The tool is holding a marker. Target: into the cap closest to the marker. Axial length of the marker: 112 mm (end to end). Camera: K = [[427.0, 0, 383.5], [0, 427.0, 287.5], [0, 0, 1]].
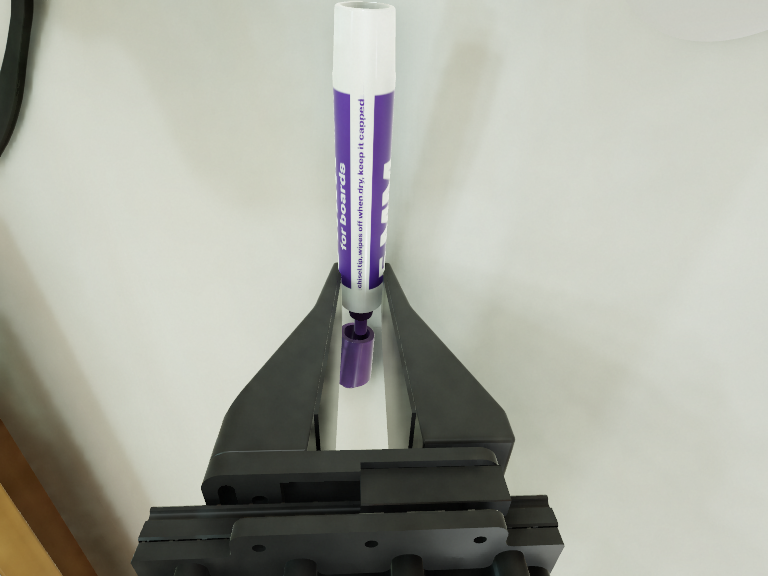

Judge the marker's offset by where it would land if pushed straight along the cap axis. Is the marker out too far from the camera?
No
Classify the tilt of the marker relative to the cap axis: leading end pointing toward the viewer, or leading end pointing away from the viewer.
away
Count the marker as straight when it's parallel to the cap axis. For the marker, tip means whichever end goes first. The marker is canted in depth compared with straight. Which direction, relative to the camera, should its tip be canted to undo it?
Toward the camera
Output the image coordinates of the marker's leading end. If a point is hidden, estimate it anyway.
(360, 334)
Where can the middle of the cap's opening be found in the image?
(356, 332)
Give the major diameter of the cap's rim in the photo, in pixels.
26
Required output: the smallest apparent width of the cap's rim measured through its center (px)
15
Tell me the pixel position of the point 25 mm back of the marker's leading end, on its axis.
(361, 286)
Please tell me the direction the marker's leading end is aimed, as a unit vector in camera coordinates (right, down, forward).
[-0.04, 0.77, 0.64]
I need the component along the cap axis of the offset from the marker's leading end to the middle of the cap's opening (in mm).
4.5
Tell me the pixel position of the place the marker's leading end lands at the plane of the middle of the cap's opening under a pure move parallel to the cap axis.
(359, 343)
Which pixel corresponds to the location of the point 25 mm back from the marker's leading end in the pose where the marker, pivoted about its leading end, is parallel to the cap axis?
(369, 280)
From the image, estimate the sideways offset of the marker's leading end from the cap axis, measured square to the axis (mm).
7.5
